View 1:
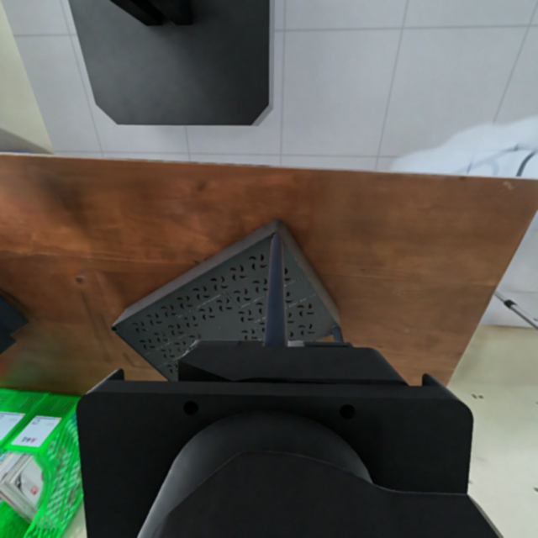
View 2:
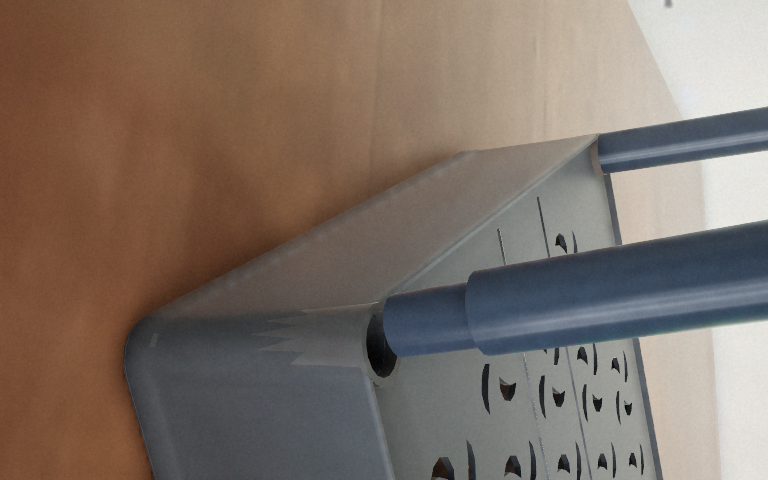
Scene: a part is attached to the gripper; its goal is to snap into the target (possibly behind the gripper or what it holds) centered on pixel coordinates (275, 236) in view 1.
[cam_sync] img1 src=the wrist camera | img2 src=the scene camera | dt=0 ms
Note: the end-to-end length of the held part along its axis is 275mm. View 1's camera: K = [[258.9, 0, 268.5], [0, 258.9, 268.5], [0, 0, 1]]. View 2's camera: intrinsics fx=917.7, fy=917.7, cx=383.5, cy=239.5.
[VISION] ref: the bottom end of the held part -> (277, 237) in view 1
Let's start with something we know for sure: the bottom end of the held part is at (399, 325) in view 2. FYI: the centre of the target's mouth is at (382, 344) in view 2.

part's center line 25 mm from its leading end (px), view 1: (277, 242)
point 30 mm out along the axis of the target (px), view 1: (273, 244)
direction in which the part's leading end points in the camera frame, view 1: [0.03, -0.43, 0.90]
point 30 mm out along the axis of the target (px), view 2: (527, 335)
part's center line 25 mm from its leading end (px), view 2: (519, 307)
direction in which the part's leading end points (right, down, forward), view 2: [-0.86, 0.18, 0.48]
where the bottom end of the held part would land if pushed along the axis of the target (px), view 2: (378, 327)
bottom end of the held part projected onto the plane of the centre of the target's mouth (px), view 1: (277, 235)
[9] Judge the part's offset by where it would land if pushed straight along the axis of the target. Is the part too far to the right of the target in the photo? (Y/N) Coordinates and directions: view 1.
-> Y
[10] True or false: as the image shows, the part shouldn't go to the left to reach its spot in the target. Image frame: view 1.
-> False
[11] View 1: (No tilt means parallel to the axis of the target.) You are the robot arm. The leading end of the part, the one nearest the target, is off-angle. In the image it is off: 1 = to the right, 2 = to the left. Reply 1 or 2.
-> 2
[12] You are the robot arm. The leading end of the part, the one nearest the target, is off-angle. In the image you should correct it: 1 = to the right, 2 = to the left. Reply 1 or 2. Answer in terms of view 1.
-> 1
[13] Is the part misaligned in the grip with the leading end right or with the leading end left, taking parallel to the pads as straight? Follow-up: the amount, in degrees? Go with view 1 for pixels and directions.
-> 0°
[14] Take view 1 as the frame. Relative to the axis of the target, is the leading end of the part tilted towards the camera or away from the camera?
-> away
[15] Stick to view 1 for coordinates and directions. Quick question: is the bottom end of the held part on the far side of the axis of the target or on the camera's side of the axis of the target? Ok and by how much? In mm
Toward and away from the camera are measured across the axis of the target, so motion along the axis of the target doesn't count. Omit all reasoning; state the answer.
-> 2.1 mm to the camera's side
